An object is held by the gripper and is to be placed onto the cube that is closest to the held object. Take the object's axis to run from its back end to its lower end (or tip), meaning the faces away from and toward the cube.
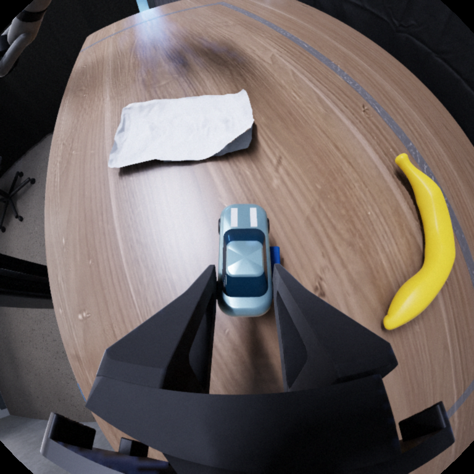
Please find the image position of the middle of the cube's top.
(262, 264)
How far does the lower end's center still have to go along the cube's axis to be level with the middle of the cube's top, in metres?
Can't tell exactly when looking along the axis: about 0.0000 to 0.0150 m. A look from the side would settle it.
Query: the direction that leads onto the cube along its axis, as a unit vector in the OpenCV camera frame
[0.03, 0.26, 0.96]
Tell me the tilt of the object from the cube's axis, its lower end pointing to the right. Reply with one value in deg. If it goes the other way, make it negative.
-0.6
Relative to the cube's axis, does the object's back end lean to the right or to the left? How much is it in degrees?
0.6° right
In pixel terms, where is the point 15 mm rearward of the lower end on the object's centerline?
(244, 249)
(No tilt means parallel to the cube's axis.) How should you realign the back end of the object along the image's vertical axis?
Tilt it down
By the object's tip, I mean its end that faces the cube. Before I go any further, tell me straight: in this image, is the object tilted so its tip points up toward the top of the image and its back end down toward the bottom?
No
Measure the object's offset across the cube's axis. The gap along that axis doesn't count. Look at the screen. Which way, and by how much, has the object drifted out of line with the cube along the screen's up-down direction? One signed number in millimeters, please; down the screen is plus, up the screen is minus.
-1.3 mm
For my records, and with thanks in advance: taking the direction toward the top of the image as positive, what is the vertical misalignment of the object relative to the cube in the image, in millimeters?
+1.3 mm
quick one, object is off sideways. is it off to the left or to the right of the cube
to the left
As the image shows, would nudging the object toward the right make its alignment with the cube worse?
No
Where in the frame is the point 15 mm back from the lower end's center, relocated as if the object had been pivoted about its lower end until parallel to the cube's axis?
(244, 255)
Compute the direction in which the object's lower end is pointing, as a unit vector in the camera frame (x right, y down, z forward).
[0.02, 0.47, 0.88]
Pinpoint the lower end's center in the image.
(244, 259)
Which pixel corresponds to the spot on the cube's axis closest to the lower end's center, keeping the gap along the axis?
(264, 261)
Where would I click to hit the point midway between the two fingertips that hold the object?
(244, 272)
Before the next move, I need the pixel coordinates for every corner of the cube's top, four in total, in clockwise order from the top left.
(243, 246), (279, 245), (281, 282), (243, 283)
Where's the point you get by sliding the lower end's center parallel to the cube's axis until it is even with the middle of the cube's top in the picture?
(244, 262)
